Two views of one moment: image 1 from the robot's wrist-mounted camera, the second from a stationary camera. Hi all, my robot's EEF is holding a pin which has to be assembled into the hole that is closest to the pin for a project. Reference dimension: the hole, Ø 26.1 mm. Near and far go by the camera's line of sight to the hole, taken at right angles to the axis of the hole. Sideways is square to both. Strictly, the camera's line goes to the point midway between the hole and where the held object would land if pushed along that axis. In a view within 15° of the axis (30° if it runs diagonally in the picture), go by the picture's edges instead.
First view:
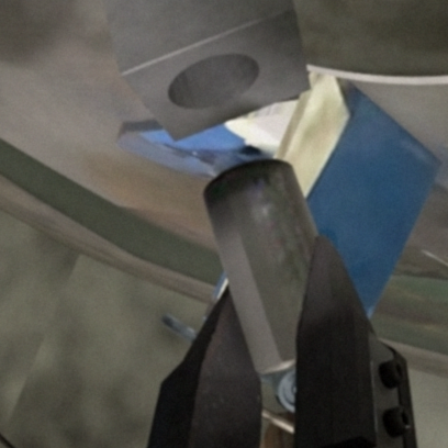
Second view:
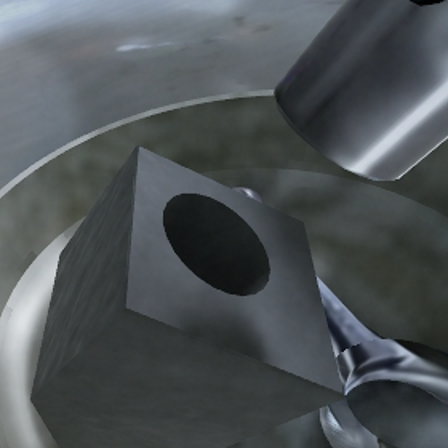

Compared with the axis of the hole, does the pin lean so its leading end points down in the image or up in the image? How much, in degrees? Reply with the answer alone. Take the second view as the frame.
3° down
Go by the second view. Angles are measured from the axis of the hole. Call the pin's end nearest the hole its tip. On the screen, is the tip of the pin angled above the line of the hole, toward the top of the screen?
No
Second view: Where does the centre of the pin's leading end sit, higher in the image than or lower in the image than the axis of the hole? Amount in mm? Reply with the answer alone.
0.4 mm higher
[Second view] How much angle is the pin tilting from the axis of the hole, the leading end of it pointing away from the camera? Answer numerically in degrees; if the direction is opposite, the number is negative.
-3
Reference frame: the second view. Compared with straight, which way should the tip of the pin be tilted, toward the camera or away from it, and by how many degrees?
Away from the camera, 3°
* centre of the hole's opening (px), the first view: [214, 82]
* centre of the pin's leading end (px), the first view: [247, 180]
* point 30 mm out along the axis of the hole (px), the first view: [248, 180]
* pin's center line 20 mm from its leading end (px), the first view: [271, 253]
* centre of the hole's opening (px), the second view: [217, 241]
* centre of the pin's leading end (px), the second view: [332, 133]
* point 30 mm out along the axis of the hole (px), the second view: [333, 135]
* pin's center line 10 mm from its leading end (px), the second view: [384, 80]
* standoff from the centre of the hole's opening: 30.1 mm
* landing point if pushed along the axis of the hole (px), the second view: [216, 239]
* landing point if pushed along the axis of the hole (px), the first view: [213, 82]
